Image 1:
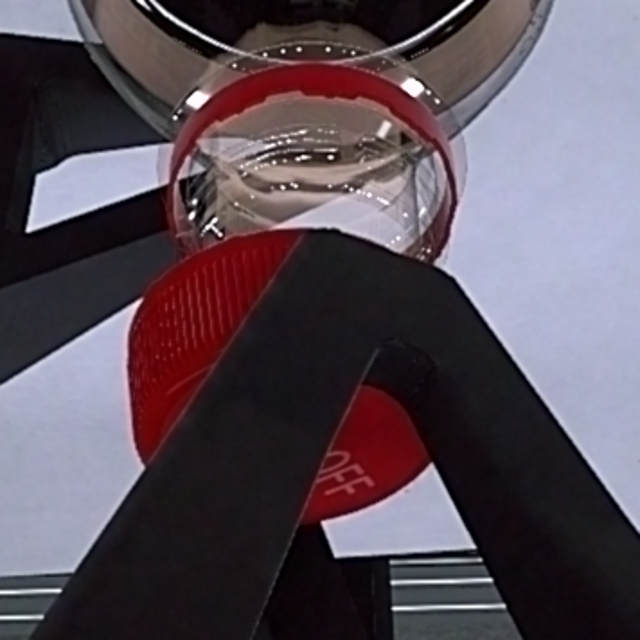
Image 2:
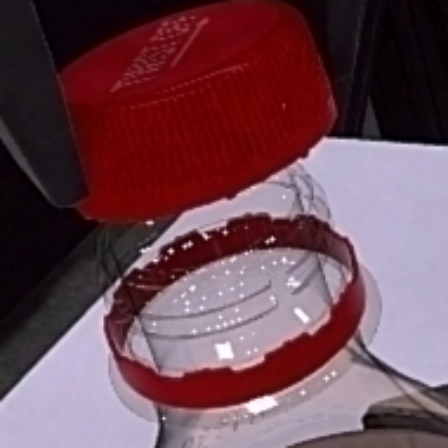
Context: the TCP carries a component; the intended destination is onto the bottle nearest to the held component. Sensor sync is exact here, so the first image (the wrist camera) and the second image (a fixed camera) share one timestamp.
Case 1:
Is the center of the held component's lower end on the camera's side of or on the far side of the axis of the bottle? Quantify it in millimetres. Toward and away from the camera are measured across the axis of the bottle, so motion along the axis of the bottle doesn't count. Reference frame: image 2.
camera's side, 1.7 mm
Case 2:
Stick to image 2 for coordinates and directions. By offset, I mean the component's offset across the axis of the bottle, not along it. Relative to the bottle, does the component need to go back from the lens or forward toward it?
Back from the lens, 1.7 mm.
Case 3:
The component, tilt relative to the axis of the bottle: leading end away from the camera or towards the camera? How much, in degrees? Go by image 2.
towards, 7°
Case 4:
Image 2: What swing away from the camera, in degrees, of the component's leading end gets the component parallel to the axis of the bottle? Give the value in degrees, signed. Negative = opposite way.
7
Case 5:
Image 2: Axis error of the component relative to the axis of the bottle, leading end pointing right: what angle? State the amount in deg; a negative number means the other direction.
1
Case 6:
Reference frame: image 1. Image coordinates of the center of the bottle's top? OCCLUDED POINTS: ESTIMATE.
(312, 281)
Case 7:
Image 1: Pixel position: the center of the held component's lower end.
(283, 336)
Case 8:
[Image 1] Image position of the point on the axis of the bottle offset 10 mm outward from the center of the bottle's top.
(313, 353)
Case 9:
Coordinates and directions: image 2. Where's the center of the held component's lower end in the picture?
(204, 155)
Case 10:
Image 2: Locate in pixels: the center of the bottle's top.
(200, 208)
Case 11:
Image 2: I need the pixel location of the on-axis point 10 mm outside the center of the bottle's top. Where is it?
(173, 131)
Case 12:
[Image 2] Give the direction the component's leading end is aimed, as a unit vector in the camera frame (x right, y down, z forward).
[0.32, 0.88, 0.34]
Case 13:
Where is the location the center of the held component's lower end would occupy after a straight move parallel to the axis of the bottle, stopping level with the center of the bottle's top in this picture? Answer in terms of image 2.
(223, 208)
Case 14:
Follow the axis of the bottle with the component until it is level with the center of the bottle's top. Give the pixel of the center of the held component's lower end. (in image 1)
(283, 286)
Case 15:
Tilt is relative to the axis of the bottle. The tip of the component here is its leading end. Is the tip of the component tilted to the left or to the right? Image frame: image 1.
The tip is tilted to the left.
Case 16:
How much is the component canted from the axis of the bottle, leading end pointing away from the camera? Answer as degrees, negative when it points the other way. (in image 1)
-4
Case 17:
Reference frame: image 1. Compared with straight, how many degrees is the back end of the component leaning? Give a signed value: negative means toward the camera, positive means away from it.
+4°
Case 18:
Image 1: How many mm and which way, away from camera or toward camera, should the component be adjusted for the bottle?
0.7 mm toward the camera.
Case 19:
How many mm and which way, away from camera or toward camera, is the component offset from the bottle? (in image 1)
0.7 mm away from the camera.
